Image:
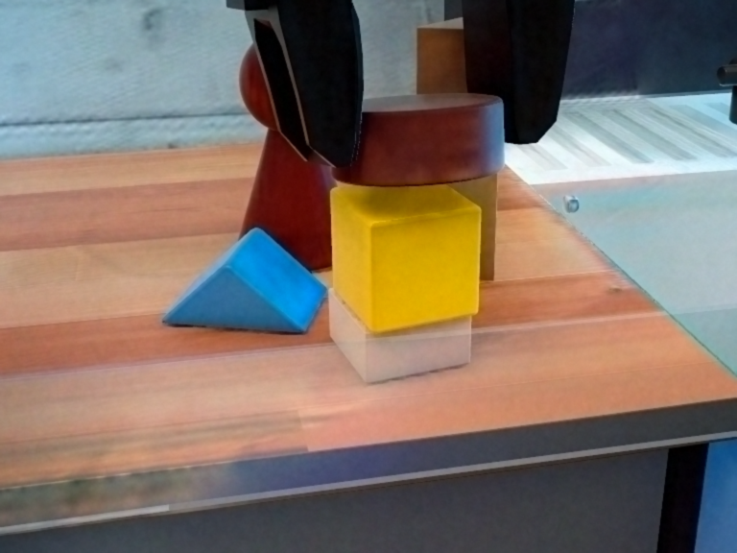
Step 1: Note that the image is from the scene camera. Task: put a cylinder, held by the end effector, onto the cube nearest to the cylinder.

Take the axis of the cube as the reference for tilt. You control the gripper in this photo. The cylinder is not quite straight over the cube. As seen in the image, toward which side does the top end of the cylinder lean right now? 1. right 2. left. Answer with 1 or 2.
2
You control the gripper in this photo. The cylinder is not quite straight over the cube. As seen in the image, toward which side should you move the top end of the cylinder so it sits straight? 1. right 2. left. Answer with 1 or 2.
1
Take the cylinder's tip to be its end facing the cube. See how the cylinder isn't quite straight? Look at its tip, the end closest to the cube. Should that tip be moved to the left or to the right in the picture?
Left
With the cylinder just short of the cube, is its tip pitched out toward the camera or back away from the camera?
Out toward the camera
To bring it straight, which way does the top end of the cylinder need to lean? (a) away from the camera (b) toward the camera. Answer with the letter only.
b
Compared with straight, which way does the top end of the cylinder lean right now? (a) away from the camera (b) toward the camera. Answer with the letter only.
a
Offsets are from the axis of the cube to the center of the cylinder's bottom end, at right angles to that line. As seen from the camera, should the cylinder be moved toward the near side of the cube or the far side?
far
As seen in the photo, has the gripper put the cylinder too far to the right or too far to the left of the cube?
It has put it too far to the right.
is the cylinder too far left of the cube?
no
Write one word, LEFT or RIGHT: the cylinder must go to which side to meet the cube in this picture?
LEFT
